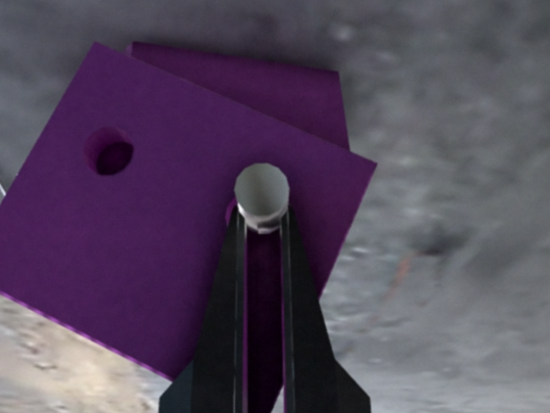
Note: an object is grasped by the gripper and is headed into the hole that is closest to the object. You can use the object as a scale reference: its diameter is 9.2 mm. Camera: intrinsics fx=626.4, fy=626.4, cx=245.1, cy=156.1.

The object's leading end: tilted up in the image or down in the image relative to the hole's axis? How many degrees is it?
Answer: 0°
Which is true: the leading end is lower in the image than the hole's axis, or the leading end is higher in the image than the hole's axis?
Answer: Higher
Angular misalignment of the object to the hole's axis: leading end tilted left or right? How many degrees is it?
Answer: Right, 1°
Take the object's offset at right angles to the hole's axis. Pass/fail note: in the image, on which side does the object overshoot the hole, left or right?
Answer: Right
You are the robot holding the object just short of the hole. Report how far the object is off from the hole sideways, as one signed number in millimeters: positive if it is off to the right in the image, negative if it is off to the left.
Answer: +2 mm
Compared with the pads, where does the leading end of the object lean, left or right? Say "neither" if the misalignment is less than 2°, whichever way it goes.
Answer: neither
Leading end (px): (263, 210)
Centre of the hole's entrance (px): (251, 216)
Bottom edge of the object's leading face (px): (263, 234)
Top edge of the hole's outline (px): (251, 190)
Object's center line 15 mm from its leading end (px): (262, 192)
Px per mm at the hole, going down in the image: 5.1
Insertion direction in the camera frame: [0.03, 0.27, 0.96]
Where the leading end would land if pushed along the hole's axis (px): (263, 211)
